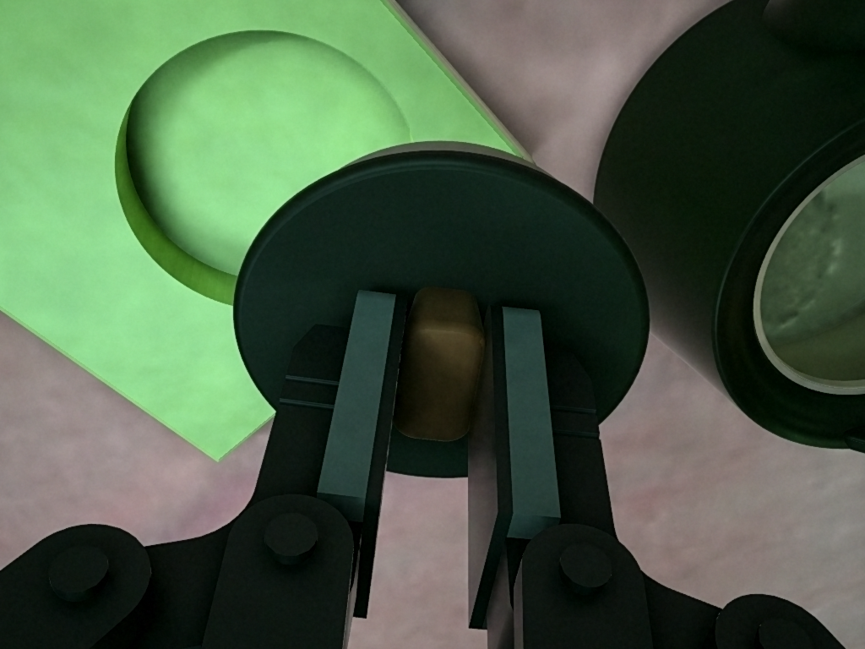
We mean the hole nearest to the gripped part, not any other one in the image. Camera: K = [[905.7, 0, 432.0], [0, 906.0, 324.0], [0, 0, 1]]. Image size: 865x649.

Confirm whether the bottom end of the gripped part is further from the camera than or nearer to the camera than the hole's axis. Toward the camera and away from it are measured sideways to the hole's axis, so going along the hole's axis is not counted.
Nearer

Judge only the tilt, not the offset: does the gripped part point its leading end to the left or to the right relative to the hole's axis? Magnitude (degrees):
Right, 10°

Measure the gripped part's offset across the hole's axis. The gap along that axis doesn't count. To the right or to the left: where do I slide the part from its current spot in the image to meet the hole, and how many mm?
To the left, 29 mm

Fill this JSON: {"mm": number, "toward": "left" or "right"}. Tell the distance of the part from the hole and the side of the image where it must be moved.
{"mm": 29, "toward": "left"}

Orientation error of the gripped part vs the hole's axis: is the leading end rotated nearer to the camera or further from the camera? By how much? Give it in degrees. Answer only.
Nearer, 8°
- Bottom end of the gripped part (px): (442, 285)
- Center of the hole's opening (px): (270, 182)
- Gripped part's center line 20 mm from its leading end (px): (438, 371)
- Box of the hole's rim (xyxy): [115, 30, 417, 310]
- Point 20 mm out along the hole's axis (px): (267, 223)
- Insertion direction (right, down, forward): [-0.13, -0.52, 0.85]
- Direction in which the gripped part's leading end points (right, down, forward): [0.04, -0.63, 0.77]
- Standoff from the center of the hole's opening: 55 mm
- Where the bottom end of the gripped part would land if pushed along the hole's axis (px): (406, 158)
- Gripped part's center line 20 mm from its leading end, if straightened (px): (462, 355)
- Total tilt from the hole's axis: 12°
